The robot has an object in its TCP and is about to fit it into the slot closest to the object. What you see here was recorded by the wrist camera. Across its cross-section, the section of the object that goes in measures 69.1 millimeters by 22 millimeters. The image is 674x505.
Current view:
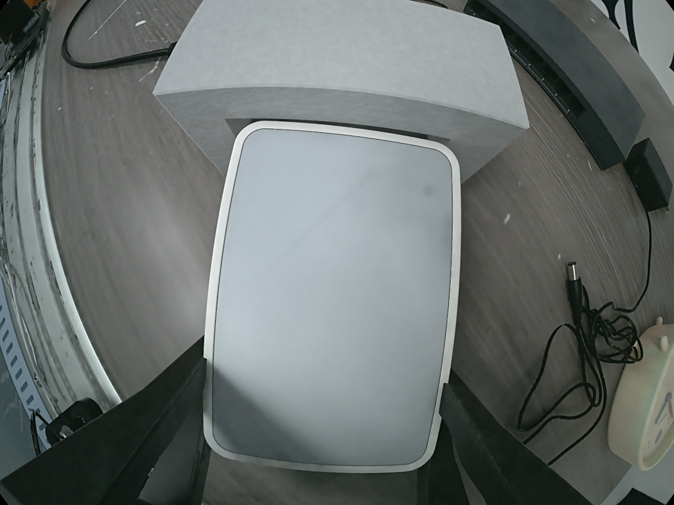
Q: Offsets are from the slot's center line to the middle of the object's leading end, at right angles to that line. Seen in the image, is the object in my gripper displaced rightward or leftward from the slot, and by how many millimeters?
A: Rightward, 4 mm
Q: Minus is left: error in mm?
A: 4 mm
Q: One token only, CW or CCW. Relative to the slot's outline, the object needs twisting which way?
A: CCW
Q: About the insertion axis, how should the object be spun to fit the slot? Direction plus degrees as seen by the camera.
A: CCW 2°
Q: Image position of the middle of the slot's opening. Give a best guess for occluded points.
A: [336, 141]
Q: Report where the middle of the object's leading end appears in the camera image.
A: [348, 143]
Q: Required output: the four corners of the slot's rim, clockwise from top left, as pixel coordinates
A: [224, 118], [451, 139], [427, 168], [244, 151]
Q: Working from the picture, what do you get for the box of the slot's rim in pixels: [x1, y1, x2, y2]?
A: [224, 118, 451, 168]
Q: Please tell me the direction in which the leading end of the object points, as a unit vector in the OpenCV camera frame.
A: [0.10, -0.99, 0.13]
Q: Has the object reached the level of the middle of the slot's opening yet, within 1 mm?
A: Yes
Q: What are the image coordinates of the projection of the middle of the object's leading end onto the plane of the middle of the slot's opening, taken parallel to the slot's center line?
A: [349, 141]
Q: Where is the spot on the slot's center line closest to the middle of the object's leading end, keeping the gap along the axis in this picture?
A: [336, 143]
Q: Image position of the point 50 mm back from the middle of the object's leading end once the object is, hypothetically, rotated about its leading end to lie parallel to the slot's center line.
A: [334, 297]
